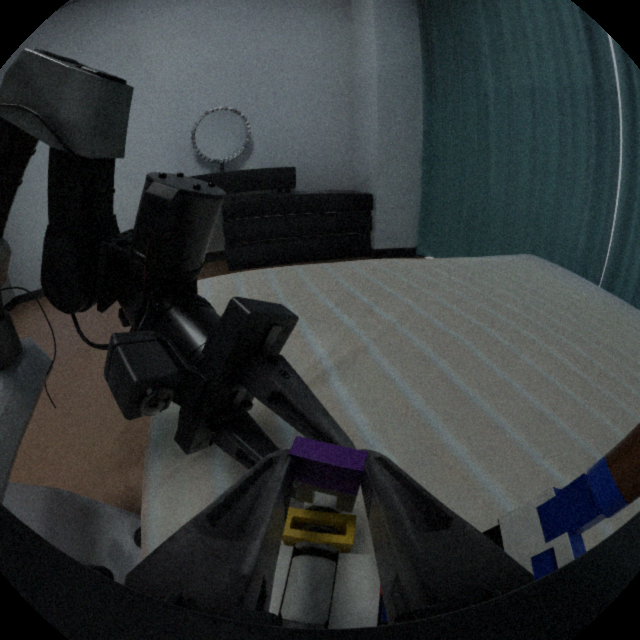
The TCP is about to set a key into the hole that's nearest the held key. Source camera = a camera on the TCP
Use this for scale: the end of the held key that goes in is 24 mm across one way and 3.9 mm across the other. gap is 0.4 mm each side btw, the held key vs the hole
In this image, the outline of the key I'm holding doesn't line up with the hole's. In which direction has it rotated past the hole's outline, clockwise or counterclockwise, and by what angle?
Clockwise, 8.1°.

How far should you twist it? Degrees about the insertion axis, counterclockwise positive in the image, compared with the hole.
+8.1

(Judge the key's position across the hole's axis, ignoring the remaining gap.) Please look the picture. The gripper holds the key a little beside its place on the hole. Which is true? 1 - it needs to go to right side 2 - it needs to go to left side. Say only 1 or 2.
2

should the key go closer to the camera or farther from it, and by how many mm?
closer to the camera, 6.9 mm

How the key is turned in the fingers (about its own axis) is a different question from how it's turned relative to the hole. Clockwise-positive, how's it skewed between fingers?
+15.2°

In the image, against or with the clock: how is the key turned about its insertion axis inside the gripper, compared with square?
with the clock

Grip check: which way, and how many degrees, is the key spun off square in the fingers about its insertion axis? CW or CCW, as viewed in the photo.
CW 15.2°
